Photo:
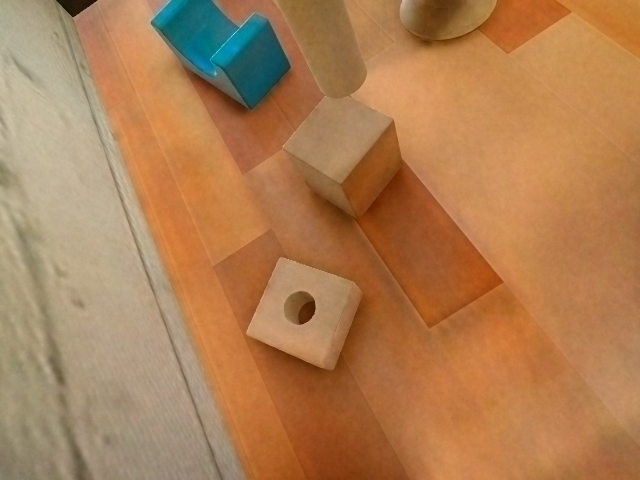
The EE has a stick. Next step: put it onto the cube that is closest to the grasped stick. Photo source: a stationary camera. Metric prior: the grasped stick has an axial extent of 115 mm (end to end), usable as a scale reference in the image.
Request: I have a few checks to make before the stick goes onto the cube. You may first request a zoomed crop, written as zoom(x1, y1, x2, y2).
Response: zoom(210, 0, 450, 240)
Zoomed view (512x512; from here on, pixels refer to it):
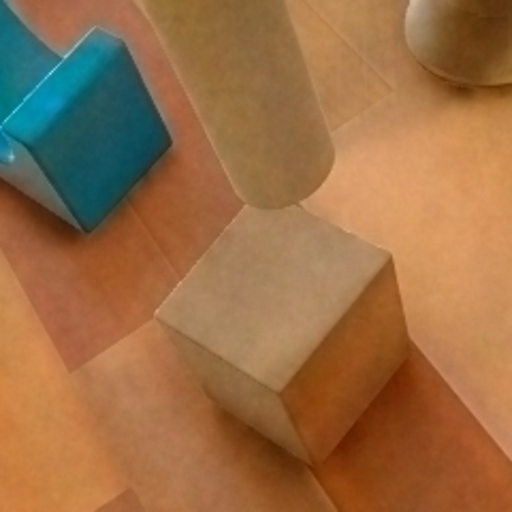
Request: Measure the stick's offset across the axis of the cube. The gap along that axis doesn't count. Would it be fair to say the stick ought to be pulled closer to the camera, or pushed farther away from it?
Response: pulled
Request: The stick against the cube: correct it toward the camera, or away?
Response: toward the camera
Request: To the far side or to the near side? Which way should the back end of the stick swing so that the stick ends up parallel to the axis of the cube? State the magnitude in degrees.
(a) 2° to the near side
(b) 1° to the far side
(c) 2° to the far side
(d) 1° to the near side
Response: a
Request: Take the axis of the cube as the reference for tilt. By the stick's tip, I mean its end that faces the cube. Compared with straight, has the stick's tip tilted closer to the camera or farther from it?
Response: Closer to the camera.
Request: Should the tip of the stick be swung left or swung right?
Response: It should be swung left.
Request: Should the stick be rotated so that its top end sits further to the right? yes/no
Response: yes
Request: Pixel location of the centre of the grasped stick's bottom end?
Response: (284, 167)
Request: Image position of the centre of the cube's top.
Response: (268, 284)
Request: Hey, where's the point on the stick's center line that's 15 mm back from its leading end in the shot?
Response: (248, 85)
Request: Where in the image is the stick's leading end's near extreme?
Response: (299, 204)
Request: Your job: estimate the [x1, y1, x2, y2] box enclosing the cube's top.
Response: [150, 185, 394, 394]
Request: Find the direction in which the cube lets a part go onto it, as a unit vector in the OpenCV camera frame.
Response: [0.29, 0.35, 0.89]
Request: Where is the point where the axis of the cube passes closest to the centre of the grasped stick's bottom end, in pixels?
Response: (236, 210)
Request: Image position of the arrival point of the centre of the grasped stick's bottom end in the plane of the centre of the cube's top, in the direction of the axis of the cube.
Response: (310, 246)
